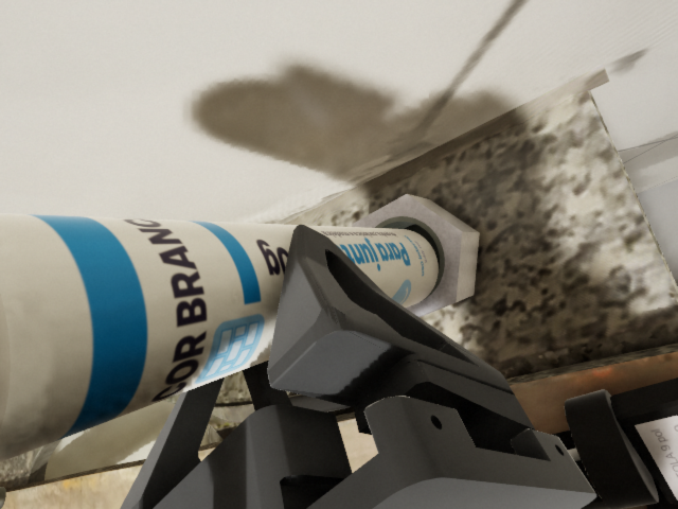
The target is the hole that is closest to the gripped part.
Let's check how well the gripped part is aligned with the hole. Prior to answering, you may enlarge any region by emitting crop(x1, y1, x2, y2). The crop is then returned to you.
crop(160, 60, 510, 410)
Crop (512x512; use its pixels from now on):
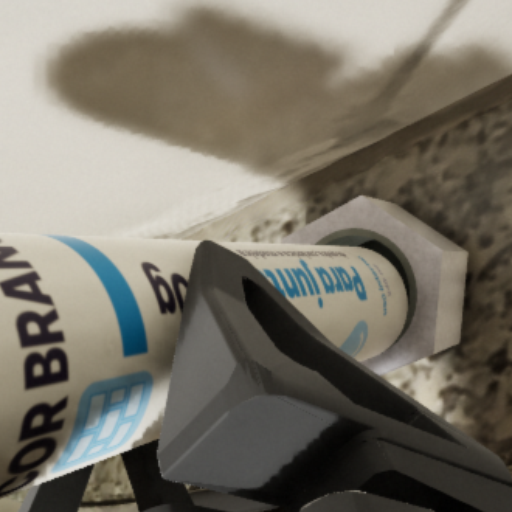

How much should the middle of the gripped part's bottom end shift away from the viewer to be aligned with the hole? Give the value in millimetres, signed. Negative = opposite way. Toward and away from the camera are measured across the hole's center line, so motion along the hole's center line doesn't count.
0.8

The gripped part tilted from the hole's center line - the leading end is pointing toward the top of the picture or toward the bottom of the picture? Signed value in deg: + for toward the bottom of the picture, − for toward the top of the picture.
-1
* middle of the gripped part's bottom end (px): [352, 303]
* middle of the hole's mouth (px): [352, 293]
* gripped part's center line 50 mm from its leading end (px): [299, 312]
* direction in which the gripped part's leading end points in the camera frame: [0.49, -0.03, 0.87]
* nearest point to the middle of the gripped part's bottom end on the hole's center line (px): [349, 293]
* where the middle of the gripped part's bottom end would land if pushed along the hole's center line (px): [355, 302]
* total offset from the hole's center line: 4.2 mm
